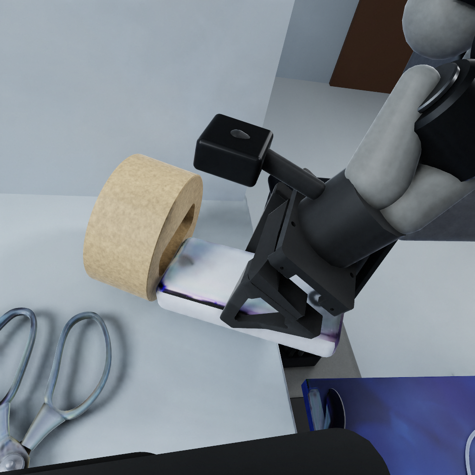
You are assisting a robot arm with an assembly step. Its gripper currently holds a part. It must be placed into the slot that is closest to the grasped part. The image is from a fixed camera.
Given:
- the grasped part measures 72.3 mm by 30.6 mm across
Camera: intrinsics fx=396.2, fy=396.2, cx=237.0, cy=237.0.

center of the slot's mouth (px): (177, 238)
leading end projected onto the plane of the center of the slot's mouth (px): (168, 268)
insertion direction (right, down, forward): [-0.93, -0.35, 0.09]
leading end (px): (170, 269)
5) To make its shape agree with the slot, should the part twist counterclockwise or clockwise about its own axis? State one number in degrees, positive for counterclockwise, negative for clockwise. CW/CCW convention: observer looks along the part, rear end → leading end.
+1
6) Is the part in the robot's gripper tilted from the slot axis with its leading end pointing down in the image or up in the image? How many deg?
down, 5°
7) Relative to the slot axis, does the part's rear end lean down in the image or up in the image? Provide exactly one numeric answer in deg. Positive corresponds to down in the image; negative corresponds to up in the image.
-5
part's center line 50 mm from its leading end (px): (223, 283)
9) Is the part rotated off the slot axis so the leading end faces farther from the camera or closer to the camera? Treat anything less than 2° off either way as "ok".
farther
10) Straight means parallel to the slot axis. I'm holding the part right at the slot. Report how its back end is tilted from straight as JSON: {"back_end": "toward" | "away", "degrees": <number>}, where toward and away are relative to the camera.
{"back_end": "toward", "degrees": 7}
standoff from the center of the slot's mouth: 2 mm
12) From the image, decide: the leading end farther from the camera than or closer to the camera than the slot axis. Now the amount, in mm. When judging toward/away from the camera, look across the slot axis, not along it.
Can't tell exactly from this view: somewhere between 8 mm farther and 25 mm farther. A closer look or another angle would help.
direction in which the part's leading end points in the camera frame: [-0.95, -0.24, 0.20]
